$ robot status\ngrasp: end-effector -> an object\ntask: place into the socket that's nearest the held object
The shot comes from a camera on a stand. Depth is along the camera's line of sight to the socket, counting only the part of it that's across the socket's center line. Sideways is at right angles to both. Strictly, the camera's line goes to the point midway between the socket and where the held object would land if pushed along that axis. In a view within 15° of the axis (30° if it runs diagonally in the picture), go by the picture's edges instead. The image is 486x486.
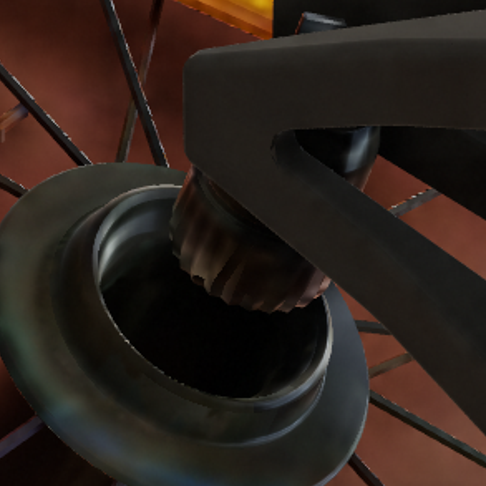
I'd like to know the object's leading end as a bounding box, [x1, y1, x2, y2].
[166, 202, 325, 318]
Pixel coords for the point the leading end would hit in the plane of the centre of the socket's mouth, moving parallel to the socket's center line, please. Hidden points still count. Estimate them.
(227, 284)
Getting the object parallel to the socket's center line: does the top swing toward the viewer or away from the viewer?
toward
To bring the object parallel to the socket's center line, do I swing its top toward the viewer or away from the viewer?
toward
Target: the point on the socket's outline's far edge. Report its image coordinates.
(262, 225)
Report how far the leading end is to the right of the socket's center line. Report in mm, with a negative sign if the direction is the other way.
1
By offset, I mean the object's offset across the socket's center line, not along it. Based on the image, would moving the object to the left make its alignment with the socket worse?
No
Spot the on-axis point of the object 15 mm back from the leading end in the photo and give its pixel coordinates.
(280, 178)
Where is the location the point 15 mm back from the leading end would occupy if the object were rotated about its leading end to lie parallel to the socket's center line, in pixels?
(295, 194)
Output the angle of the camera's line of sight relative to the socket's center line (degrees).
45
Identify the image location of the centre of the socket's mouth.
(212, 292)
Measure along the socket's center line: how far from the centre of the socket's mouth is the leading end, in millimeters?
6 mm
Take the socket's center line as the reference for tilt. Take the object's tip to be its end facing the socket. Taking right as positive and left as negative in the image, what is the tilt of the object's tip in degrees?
11°
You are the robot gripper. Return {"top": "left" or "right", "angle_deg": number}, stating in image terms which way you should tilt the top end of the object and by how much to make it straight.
{"top": "right", "angle_deg": 11}
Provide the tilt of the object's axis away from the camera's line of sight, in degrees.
51
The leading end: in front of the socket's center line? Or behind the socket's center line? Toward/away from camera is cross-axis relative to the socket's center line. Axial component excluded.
behind
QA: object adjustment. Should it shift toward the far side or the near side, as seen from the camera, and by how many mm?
Near side, 3 mm
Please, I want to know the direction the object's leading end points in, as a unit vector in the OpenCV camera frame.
[-0.32, 0.69, 0.65]
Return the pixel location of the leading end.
(246, 259)
